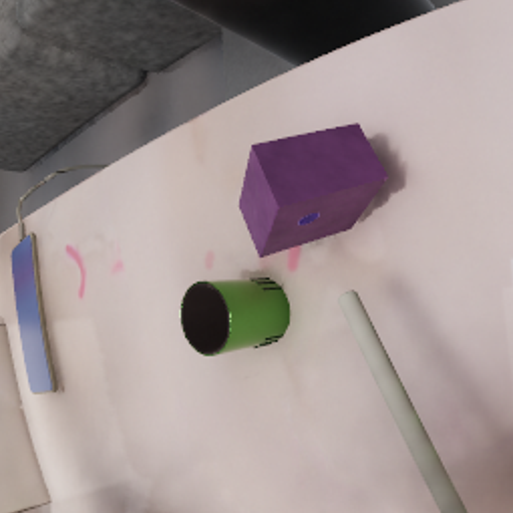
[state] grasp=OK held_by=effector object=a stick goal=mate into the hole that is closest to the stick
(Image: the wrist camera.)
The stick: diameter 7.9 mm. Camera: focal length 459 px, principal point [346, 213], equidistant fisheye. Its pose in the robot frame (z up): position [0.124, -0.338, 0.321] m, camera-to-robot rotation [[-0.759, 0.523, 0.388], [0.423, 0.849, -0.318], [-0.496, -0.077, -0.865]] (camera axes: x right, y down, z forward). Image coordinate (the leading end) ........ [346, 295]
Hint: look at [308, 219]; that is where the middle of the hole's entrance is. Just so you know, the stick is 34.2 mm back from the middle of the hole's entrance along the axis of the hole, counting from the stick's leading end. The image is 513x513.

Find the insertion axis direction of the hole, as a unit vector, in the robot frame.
[0.00, -1.00, 0.00]

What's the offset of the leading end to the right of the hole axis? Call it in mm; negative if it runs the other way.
0.7

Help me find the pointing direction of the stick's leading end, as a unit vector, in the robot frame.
[0.09, -0.98, -0.17]

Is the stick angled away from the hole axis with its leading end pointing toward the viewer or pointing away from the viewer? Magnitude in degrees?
Away, 11°

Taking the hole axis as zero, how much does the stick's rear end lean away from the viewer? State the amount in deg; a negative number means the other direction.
-11

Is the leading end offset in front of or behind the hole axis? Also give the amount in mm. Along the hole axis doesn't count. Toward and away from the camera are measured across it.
Unclear from this view: somewhere between 4.0 mm in front and 7.0 mm behind. A closer look or another angle would help.
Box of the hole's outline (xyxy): [298, 213, 318, 224]
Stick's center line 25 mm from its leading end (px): [375, 355]
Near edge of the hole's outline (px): [307, 215]
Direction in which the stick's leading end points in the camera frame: [-0.40, -0.77, 0.49]
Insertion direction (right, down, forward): [-0.42, -0.85, 0.32]
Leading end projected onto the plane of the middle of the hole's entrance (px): [309, 217]
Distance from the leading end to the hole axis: 1.8 mm
